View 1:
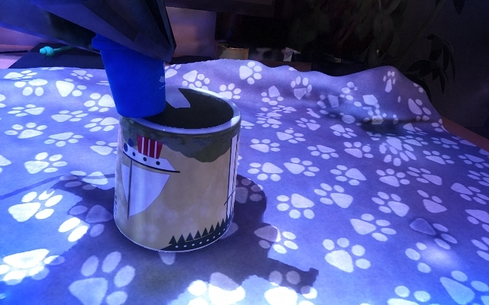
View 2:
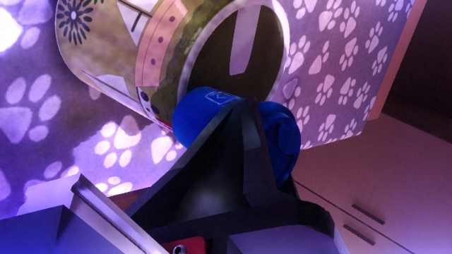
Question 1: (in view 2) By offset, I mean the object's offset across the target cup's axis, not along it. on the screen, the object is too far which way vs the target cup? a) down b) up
a

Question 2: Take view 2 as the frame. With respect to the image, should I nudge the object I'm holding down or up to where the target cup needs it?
up

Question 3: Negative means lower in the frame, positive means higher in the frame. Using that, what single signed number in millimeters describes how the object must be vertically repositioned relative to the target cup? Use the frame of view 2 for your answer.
+25.1 mm

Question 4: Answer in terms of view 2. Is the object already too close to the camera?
Yes

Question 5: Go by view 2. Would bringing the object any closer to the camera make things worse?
Yes

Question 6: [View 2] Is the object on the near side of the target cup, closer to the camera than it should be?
Yes

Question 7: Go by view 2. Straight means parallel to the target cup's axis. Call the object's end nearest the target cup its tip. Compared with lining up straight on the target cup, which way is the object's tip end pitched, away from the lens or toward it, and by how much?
Away from the lens, 8°
